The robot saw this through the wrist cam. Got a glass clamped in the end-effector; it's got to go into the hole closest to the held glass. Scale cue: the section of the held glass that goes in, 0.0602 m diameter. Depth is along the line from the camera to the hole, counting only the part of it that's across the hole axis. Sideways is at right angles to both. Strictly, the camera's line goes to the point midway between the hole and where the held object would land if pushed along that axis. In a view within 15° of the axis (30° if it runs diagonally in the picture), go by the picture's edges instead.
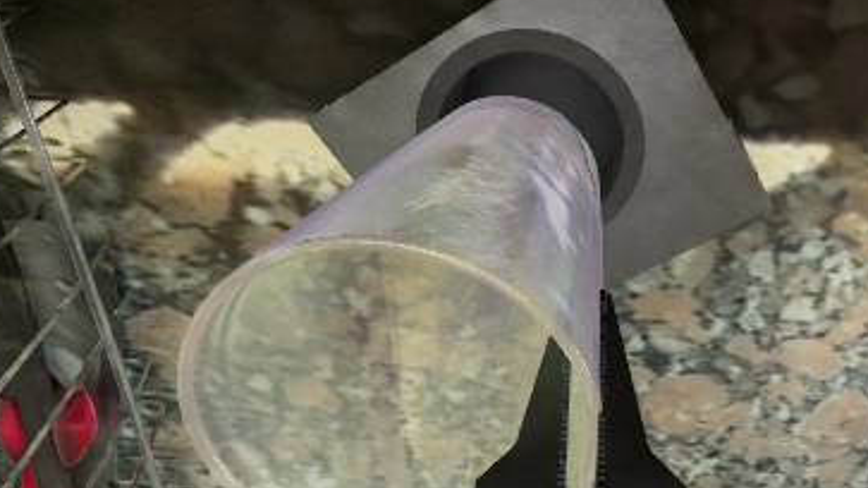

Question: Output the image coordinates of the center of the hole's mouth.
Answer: (530, 145)

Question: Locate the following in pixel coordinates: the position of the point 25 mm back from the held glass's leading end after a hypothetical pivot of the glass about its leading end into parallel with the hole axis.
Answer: (497, 215)

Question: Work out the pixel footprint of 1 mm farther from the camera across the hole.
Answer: 2.8

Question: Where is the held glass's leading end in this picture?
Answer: (511, 180)

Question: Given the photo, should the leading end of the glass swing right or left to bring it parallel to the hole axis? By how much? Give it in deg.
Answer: 1 degree left

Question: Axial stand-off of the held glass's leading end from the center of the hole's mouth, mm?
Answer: 13.9 mm

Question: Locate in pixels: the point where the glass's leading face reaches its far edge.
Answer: (483, 250)

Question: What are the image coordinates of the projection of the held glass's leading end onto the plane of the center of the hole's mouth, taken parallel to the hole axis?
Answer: (518, 164)

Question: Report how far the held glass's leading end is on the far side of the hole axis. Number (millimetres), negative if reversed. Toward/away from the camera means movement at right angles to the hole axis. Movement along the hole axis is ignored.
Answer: +7.7

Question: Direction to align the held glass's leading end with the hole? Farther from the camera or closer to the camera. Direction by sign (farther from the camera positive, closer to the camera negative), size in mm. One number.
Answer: -7.7

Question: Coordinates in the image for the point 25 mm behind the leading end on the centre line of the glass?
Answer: (496, 212)

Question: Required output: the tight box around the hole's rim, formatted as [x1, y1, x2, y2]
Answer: [436, 51, 624, 229]

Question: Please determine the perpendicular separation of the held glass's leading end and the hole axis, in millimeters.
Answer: 7.8
